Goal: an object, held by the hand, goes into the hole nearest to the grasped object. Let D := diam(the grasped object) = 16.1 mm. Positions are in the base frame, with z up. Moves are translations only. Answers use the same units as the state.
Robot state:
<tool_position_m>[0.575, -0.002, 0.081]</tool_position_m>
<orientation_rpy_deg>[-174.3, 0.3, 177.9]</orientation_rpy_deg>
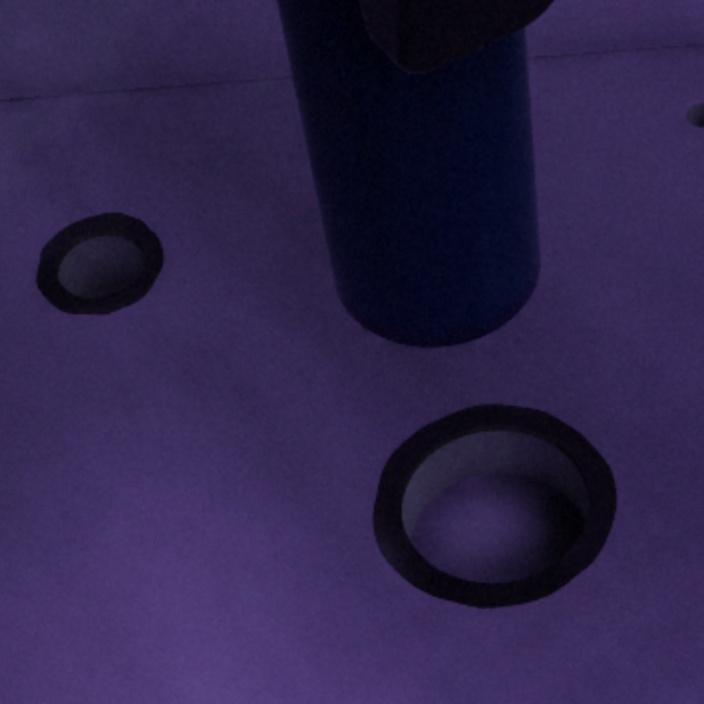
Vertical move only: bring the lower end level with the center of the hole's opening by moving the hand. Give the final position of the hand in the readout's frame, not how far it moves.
[0.575, -0.002, 0.048]
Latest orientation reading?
[-174.3, 0.3, 177.9]
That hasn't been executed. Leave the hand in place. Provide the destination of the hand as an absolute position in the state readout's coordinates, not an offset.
[0.575, -0.002, 0.081]
